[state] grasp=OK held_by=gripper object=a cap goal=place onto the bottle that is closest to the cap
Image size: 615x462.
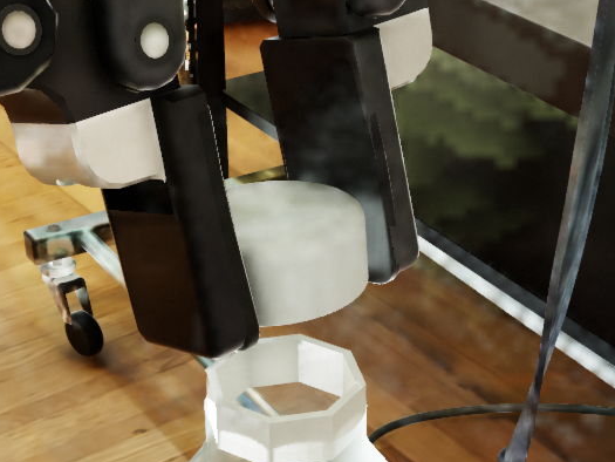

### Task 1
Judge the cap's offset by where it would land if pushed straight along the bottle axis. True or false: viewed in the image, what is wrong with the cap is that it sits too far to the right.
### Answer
False

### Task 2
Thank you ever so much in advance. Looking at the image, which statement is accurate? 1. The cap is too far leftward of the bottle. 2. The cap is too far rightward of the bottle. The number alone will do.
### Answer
1

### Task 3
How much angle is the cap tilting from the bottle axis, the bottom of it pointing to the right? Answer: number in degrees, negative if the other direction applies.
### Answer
3

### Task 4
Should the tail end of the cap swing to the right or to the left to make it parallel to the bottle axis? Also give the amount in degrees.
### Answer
Right, 3°

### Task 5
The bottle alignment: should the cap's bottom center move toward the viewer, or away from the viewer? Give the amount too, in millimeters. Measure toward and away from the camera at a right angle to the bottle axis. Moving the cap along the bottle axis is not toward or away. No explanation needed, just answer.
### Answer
Toward, 9.4 mm

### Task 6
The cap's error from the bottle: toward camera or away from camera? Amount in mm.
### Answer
Away from camera, 9.4 mm.

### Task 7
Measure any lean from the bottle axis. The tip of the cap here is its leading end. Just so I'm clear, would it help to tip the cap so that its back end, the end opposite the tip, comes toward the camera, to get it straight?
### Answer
Yes

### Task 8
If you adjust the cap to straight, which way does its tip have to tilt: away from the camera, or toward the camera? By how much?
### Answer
Away from the camera, 6 degrees
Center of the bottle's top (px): (285, 375)
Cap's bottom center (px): (272, 285)
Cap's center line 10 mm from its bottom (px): (266, 224)
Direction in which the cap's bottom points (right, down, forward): [0.07, 0.88, 0.48]
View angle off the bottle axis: 56°
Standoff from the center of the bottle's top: 10.6 mm
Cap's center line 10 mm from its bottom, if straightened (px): (270, 226)
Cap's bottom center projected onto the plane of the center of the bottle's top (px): (274, 343)
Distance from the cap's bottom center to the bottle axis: 9.5 mm
